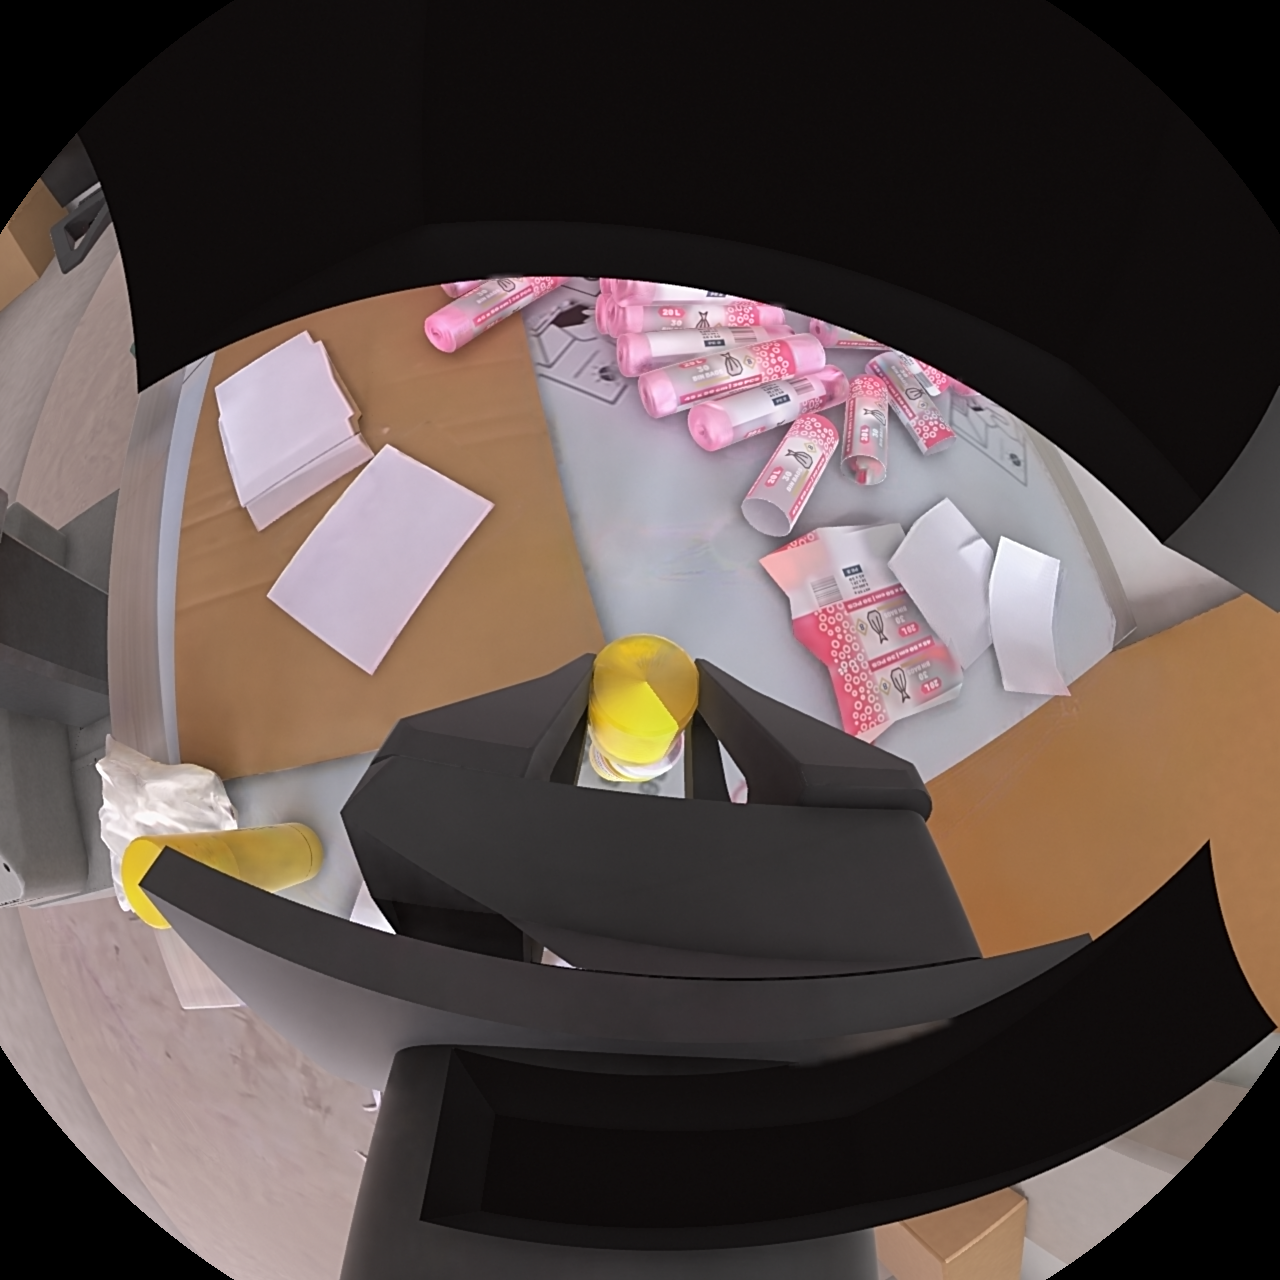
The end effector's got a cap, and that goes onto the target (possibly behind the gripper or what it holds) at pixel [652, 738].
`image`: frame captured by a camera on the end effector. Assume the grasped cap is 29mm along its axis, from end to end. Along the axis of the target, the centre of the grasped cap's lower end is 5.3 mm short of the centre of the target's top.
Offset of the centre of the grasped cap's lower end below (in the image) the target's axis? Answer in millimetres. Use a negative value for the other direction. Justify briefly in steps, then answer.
Leading end at [634, 722], target at [652, 738]
Gap along the axis ≈ 5.3 mm
Pushed straight on, it lands at [631, 724]
Its miss has a component of 13.8 px up in the image
Scale that way ≈ 3.45 px/mm
Offset = 13.8 / 3.45 = 4.0 mm
Final answer: -4.0
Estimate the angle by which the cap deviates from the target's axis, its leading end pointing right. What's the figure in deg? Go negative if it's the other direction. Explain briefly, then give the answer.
Leading end at [634, 722]
20 mm back along its center line: [641, 696]
If it were straight, that would be at [646, 713]
The difference has a component of 4.2 px left
At about 4.09 px/mm, that's 4.2 / 4.09 = 1.0 mm
Its back end leans asin(1.0 / 20) = 3° that way, so its leading end points right
Final answer: 3
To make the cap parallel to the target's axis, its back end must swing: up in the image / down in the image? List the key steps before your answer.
Leading end at [634, 722]
20 mm back along its center line: [641, 696]
If it were straight, that would be at [646, 713]
The difference has a component of 17.4 px up in the image
At about 4.09 px/mm, that's 17.4 / 4.09 = 4.3 mm
Its back end leans asin(4.3 / 20) = 12° that way, so its leading end points down in the image
Final answer: down
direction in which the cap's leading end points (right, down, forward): [-0.10, 0.47, 0.88]
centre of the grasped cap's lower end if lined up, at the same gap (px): [656, 737]
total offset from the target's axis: 7.3 mm
